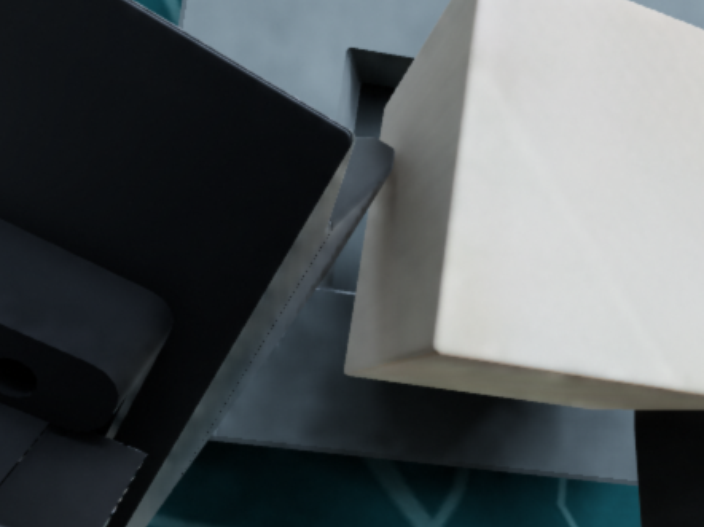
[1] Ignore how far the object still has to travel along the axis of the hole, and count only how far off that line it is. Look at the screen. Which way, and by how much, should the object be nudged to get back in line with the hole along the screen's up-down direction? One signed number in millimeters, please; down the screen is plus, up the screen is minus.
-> -16 mm
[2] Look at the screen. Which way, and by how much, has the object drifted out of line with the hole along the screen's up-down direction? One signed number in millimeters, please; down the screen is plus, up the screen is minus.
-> +16 mm
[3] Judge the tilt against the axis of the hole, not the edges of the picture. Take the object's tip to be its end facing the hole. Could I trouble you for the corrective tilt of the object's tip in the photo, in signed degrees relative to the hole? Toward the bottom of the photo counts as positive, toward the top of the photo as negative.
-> -8.1°
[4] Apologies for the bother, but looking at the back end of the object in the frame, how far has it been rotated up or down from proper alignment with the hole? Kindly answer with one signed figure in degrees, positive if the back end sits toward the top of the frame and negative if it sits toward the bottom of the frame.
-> +8.1°
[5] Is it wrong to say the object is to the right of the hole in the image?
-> No
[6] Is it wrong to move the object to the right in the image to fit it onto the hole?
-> Yes
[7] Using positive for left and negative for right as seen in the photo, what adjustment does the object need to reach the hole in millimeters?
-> +8 mm
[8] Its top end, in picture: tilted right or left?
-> right
